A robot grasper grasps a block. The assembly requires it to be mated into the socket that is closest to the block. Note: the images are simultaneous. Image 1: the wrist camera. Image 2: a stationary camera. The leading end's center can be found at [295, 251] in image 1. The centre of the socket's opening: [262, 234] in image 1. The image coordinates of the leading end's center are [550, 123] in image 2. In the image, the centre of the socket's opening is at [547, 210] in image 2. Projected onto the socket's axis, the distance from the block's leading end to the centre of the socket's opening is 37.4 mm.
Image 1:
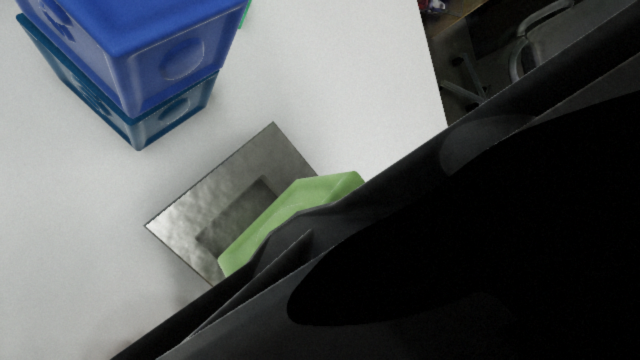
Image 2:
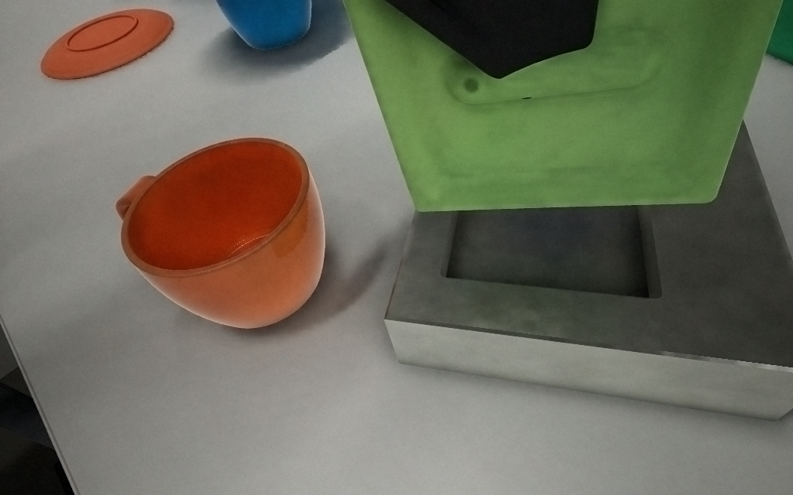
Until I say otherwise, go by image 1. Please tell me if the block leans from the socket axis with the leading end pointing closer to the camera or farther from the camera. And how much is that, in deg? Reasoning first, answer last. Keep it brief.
If it were straight, the block would be seen about 27° from end-on
It's seen about 25° from end-on
Its tail end leans 27 - 25 = 2° closer to the camera, so its leading end points farther from the camera
Answer: farther, 2°
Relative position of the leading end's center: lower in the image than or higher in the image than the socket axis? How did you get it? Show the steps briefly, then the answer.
Leading end at [295, 251], socket at [262, 234]
Gap along the axis ≈ 37.4 mm
Pushed straight in, it lands at [269, 246]
Its miss has a component of 10.9 px down in the image
Scale that way ≈ 1.63 px/mm
Offset = 10.9 / 1.63 = 6.7 mm
Answer: lower
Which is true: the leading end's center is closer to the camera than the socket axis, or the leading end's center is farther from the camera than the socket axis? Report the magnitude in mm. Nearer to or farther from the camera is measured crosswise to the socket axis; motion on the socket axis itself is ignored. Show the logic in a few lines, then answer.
Image 1: leading end at [295, 251], socket at [262, 234]
Image 2: leading end at [550, 123], socket at [547, 210]
Let g be the gap along the axis, d the offset away from image 1's camera, and s the offset downward in image 1
s ≈ 6.7 mm
In image 1 it looks 17.8 mm out along the axis: 0.33 g + 0.94 d - 0.06 s = 17.8
In image 2 it looks 19.5 mm out along the axis: 0.69 g - 0.58 d - 0.43 s = 19.5
Solving: g = 37.6 mm, d = 6.2 mm
Answer: farther, 6.2 mm
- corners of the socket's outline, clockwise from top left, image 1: [193, 237], [263, 172], [316, 231], [261, 300]
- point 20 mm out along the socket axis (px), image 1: [274, 235]
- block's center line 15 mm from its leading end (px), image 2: [548, 63]
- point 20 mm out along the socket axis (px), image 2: [553, 158]
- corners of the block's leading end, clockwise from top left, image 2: [449, 72], [673, 42], [715, 207], [412, 215]
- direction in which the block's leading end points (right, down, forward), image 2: [0.27, 0.62, 0.74]
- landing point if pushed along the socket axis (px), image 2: [538, 232]
